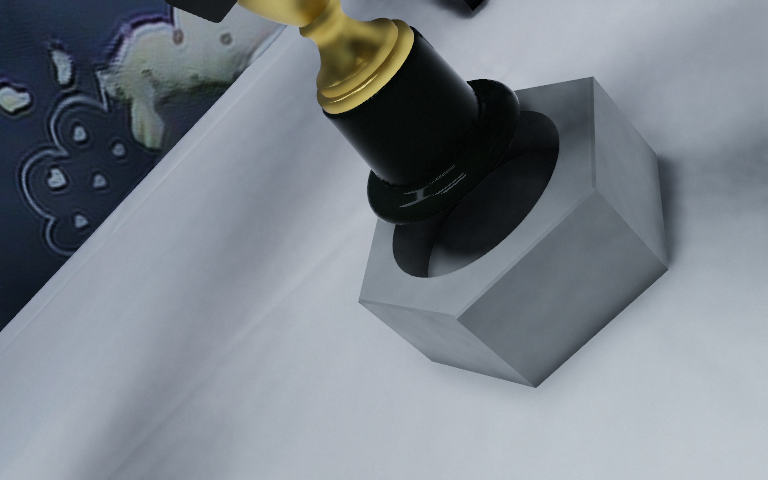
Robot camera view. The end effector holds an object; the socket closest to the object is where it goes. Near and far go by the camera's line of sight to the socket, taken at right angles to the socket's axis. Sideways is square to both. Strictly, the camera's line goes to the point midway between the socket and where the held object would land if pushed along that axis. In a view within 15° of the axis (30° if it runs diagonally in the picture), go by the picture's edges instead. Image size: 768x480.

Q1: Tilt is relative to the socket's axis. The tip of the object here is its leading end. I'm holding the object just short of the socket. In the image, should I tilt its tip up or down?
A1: Up

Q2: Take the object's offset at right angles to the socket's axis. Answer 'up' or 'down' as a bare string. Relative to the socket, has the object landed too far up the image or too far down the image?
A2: up

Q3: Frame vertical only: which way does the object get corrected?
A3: Toward the bottom

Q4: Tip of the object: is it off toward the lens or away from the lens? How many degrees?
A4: Away from the lens, 3°

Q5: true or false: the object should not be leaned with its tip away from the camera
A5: true

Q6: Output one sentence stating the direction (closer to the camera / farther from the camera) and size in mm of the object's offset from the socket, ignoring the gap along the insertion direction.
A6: The object is 13.5 mm farther from the camera.

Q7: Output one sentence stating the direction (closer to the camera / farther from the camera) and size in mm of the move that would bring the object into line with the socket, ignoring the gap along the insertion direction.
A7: Move it 13.5 mm closer to the camera.
